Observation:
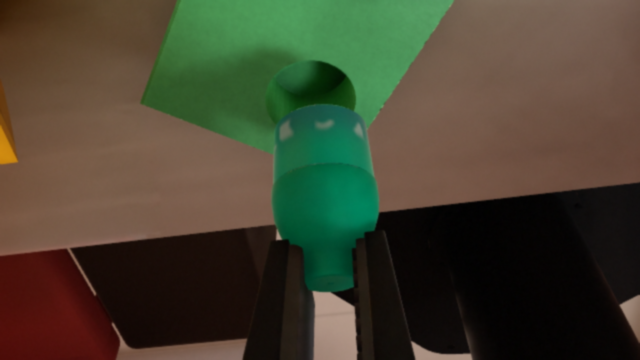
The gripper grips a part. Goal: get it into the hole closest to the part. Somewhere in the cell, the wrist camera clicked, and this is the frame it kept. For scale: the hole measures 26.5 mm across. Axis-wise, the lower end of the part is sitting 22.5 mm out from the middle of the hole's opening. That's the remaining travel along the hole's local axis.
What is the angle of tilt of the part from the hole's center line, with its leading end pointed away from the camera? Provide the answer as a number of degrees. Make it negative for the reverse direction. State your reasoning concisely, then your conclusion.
If it were straight, the part would be seen about 35° from end-on
It's seen about 57° from end-on
Its rear end leans 57 - 35 = 22° farther from the camera, so its leading end points closer to the camera
Answer: -22

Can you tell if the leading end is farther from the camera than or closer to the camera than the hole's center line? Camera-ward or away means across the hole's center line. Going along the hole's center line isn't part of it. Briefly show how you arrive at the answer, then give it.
Leading end at (320, 129), hole at (310, 101)
Gap along the axis ≈ 22.5 mm
Pushed straight in, it lands at (318, 85)
Its miss has a component of 16.0 px closer to the camera
Scale that way ≈ 3.0 px/mm
Offset = 16.0 / 3.0 = 5.3 mm
Answer: Closer

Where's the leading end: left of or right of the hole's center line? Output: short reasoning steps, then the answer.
Leading end at (320, 129), hole at (310, 101)
Gap along the axis ≈ 22.5 mm
Pushed straight in, it lands at (318, 85)
Its miss has a component of 8.3 px right
Scale that way ≈ 3.46 px/mm
Offset = 8.3 / 3.46 = 2.4 mm
Answer: Right

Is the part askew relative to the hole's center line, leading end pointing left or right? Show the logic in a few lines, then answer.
Leading end at (320, 129)
30 mm back along its center line: (327, 238)
If it were straight, that would be at (323, 208)
The difference has a component of 4.0 px right
At about 4.48 px/mm, that's 4.0 / 4.48 = 0.9 mm
Its rear end leans asin(0.9 / 30) = 2° that way, so its leading end points left
Answer: Left

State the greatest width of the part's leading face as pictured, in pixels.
92

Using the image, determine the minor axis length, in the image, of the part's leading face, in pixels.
51

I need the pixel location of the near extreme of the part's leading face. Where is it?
(320, 102)

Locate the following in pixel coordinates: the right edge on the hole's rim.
(356, 100)

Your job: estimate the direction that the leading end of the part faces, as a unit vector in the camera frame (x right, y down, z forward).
[-0.06, -0.88, 0.48]

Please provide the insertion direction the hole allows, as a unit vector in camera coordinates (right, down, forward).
[-0.02, -0.64, 0.77]

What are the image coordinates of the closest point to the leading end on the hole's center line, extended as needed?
(311, 146)

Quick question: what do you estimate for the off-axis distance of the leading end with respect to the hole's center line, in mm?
5.8
